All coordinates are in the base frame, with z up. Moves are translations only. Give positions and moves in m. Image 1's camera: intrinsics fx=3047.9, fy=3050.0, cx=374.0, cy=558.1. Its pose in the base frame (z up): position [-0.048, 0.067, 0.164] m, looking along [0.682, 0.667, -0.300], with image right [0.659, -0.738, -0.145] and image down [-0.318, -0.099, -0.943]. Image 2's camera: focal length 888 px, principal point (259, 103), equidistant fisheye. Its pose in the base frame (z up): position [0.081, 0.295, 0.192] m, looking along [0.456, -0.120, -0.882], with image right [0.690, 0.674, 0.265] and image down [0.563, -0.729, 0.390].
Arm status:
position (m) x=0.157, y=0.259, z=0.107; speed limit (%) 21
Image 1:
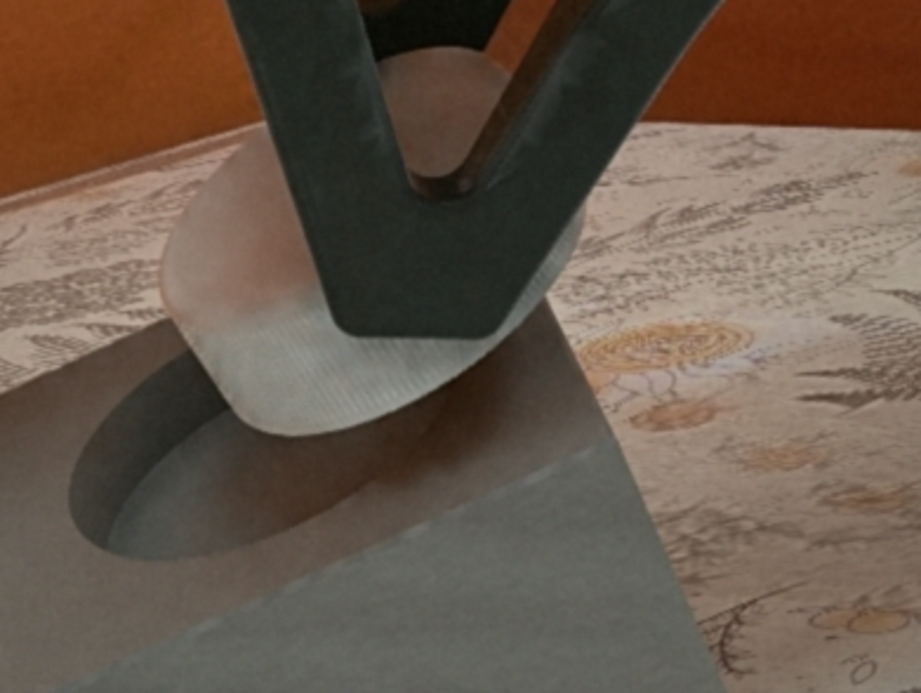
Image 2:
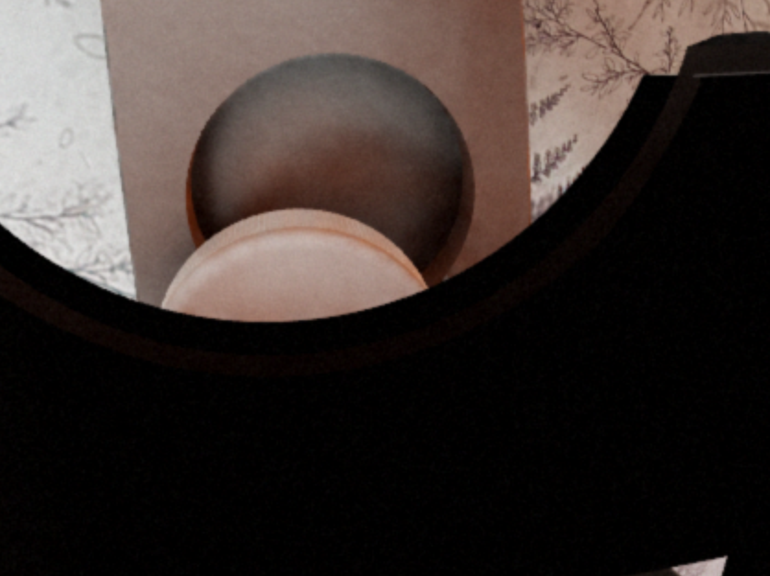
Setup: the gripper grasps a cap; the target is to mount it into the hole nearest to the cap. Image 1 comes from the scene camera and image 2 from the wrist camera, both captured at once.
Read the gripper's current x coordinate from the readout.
0.157 m
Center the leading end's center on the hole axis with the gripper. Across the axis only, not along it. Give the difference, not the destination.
x=-0.008, y=0.017, z=-0.003
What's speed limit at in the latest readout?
21%
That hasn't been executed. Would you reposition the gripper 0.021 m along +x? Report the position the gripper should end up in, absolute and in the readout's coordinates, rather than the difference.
x=0.178, y=0.259, z=0.107
